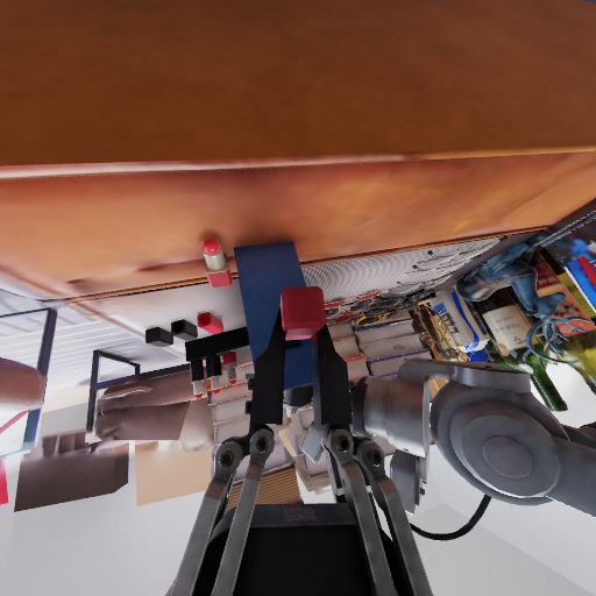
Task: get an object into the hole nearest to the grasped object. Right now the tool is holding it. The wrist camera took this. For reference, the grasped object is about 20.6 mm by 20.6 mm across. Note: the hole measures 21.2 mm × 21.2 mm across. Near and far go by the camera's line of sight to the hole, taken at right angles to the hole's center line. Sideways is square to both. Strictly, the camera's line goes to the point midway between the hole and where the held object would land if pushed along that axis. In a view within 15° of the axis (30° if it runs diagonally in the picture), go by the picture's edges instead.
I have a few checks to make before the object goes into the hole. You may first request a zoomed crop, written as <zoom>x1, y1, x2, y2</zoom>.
<zoom>240, 270, 360, 390</zoom>
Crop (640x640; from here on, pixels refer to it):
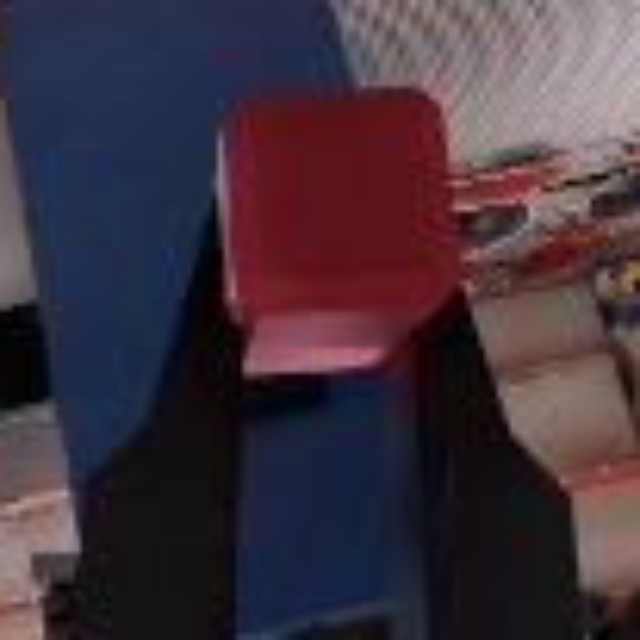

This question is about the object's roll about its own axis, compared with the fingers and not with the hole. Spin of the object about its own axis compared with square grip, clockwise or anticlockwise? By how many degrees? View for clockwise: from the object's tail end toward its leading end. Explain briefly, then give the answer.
Across its leading end, its midline runs from [215, 294] to [378, 283]
Square in the fingers, that would run from [215, 285] to [378, 292]
So it's rolled about 7° anticlockwise
Final answer: anticlockwise, 7 degrees

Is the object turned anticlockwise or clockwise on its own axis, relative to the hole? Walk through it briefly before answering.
Across its leading end, its midline runs from [215, 294] to [378, 283]
Matched to the hole, that would run from [217, 306] to [376, 271]
So it's rolled about 8° clockwise
Final answer: clockwise

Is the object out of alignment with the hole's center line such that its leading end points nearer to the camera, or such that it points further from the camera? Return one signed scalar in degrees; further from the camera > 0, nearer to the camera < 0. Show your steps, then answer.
If it were straight, the object would be seen about 19° from end-on
It's seen about 12° from end-on
Its tail end leans 19 - 12 = 7° nearer to the camera, so its leading end points further from the camera
Final answer: 7
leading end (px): [297, 289]
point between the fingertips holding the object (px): [322, 189]
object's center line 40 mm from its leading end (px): [336, 209]
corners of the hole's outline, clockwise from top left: [181, 291], [317, 264], [353, 400], [211, 432]
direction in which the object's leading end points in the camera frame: [-0.10, 0.30, 0.95]
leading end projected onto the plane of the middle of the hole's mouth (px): [269, 345]
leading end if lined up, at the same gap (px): [294, 288]
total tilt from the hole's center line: 7 degrees
